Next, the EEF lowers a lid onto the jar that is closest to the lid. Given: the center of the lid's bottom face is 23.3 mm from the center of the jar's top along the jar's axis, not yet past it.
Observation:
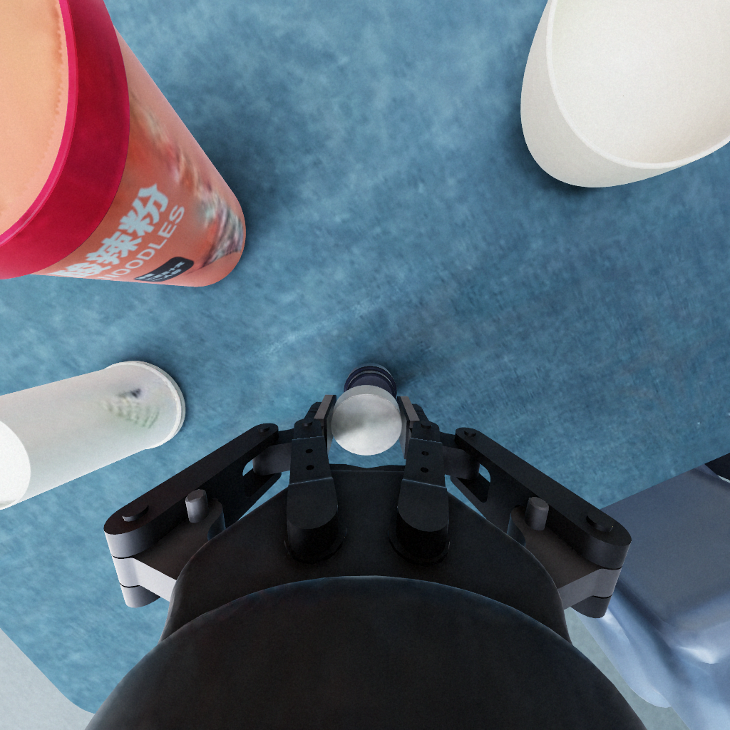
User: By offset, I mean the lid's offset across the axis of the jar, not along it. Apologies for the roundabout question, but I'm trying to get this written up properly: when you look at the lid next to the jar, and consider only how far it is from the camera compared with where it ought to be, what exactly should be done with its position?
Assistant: Move it closer to the camera

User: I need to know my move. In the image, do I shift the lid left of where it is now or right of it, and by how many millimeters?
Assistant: Right of it, 3 mm

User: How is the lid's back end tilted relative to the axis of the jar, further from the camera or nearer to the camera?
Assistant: further

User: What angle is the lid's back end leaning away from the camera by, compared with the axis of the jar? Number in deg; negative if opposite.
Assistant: 11
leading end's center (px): [366, 414]
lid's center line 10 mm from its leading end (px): [366, 424]
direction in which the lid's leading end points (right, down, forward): [0.01, -0.35, 0.94]
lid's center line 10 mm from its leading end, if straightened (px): [366, 421]
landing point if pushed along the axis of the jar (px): [366, 402]
